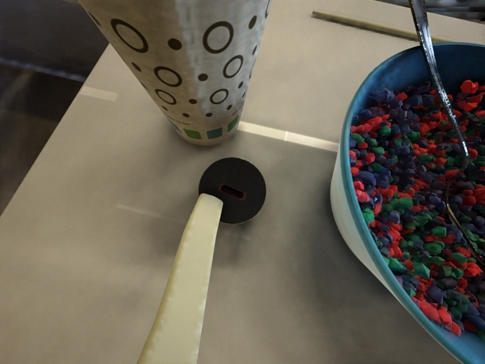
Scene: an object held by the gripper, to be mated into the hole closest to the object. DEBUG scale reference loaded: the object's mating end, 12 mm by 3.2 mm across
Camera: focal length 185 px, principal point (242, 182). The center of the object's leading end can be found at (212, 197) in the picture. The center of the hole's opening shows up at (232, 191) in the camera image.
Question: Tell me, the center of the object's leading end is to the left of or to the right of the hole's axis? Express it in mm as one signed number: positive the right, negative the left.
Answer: -9.8
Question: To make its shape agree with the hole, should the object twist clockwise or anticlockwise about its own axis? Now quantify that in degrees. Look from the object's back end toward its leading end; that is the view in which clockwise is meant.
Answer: Anticlockwise, 2°
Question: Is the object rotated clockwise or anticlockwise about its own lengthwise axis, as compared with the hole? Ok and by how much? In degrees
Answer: Clockwise, 2°
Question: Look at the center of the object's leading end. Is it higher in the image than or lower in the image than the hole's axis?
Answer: Lower
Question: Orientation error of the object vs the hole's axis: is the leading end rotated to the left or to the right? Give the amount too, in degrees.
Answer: 0°
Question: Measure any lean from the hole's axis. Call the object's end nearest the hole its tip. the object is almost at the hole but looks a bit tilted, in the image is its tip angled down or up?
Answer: its tip is angled up.
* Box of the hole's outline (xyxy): [220, 184, 243, 198]
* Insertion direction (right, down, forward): [0.00, -0.14, 0.99]
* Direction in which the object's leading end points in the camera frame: [0.00, -0.30, 0.95]
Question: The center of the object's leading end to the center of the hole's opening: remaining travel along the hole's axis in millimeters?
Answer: Unclear when looking along the axis: about 0 to 11 mm. A look from the side would help.
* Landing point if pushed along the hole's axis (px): (213, 195)
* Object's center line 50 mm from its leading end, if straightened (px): (177, 246)
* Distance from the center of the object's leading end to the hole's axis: 10.0 mm
